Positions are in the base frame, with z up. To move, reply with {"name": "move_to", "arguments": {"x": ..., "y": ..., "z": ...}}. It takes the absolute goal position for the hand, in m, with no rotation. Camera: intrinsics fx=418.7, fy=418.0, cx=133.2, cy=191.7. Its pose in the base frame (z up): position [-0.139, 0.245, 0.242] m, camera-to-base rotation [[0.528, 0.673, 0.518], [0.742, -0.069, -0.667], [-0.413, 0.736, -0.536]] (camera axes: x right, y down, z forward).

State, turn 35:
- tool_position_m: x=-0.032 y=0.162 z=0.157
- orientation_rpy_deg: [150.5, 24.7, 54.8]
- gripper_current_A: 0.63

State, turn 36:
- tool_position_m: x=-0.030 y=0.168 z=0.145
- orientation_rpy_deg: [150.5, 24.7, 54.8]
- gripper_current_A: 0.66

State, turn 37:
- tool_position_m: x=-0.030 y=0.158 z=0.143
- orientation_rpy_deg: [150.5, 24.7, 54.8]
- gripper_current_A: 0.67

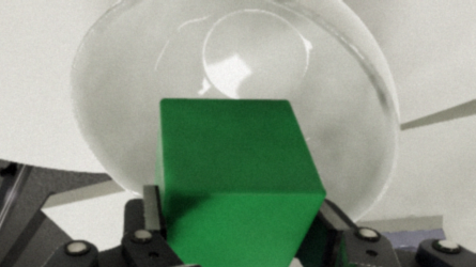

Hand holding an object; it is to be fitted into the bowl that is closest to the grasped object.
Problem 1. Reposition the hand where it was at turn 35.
{"name": "move_to", "arguments": {"x": -0.032, "y": 0.162, "z": 0.157}}
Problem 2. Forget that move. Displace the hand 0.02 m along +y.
{"name": "move_to", "arguments": {"x": -0.030, "y": 0.178, "z": 0.143}}
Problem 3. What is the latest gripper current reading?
0.67 A
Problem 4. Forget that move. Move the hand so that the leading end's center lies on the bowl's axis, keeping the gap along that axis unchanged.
{"name": "move_to", "arguments": {"x": -0.019, "y": 0.146, "z": 0.143}}
